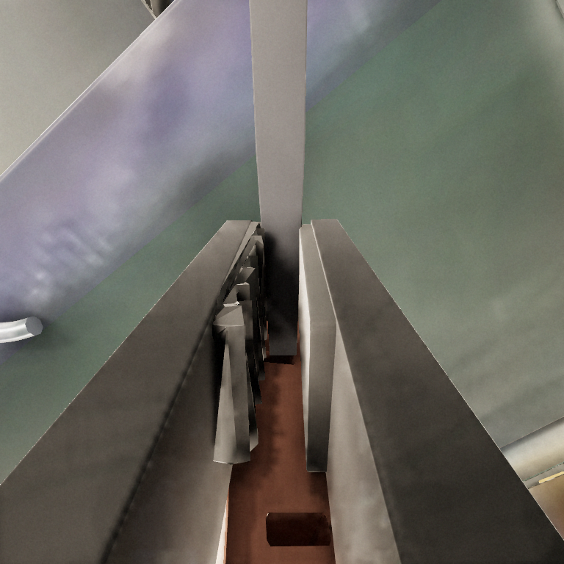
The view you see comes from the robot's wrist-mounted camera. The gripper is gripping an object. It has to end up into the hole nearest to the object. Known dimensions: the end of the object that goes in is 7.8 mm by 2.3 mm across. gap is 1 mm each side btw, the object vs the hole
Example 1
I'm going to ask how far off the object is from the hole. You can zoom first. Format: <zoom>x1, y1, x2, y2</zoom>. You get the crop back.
<zoom>220, 240, 350, 370</zoom>
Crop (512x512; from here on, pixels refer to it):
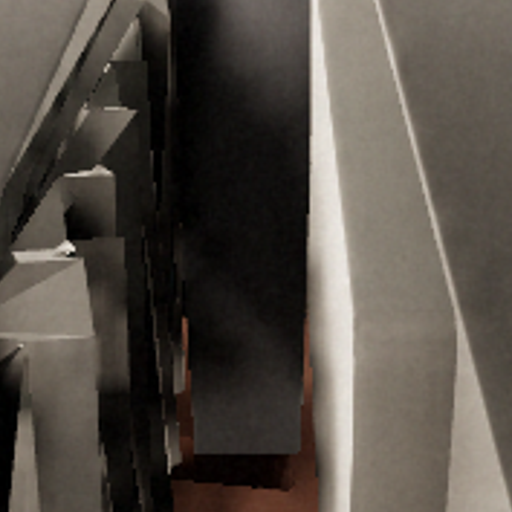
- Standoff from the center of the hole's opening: 1.3 mm
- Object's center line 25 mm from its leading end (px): [244, 74]
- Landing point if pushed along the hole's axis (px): [243, 462]
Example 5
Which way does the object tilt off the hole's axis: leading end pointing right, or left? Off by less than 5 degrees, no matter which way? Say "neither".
Right
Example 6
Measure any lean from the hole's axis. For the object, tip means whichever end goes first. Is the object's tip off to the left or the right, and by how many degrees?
The right, 14°
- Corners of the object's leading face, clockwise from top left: [194, 440], [300, 439], [301, 454], [193, 455]
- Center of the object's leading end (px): [247, 447]
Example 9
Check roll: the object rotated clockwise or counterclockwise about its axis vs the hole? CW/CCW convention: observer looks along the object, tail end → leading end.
Clockwise
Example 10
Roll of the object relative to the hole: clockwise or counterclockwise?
Clockwise
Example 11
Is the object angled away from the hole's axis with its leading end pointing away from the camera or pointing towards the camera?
Towards
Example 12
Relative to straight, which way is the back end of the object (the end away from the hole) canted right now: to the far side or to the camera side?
Far side
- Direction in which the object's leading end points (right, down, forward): [0.01, 0.98, 0.20]
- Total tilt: 18 degrees
